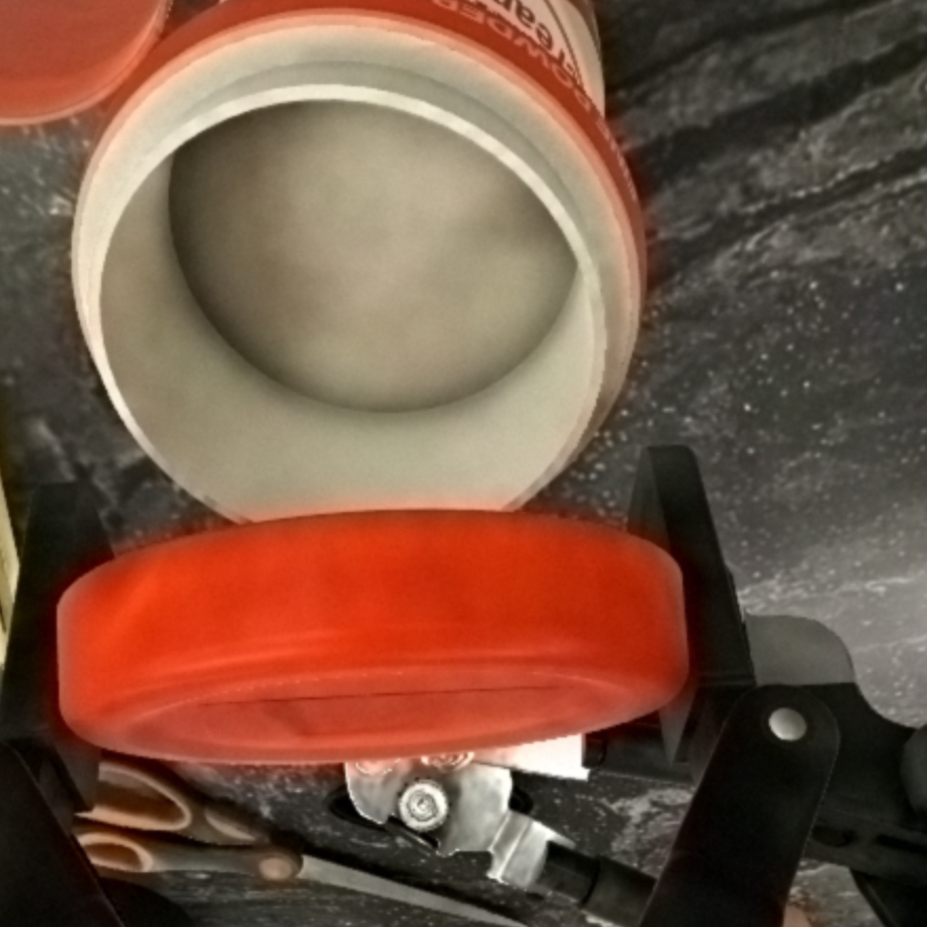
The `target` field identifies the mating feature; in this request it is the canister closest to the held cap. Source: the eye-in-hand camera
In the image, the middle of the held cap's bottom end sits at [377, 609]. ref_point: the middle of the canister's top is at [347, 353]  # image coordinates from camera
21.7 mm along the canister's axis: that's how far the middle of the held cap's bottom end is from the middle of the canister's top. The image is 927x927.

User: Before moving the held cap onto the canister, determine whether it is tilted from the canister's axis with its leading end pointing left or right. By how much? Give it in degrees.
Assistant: Left, 12 deg
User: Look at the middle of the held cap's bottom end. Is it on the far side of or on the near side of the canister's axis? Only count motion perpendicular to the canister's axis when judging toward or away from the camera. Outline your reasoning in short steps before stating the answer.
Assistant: Leading end at [377, 609], canister at [347, 353]
Gap along the axis ≈ 21.7 mm
Pushed straight on, it lands at [392, 504]
Its miss has a component of 139.5 px to the far side
Scale that way ≈ 6.42 px/mm
Offset = 139.5 / 6.42 = 21.7 mm
Final answer: Far side
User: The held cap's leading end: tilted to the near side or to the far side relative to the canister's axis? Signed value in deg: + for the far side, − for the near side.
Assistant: -33
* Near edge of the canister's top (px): [388, 90]
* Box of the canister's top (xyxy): [87, 91, 604, 551]
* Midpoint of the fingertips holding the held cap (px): [370, 468]
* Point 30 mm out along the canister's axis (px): [314, 495]
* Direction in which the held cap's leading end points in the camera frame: [-0.07, -0.96, 0.27]
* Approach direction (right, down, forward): [0.04, -0.64, 0.77]
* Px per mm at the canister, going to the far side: 7.1
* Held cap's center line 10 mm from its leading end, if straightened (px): [369, 667]
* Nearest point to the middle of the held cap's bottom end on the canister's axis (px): [324, 451]
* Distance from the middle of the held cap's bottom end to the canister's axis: 23.6 mm
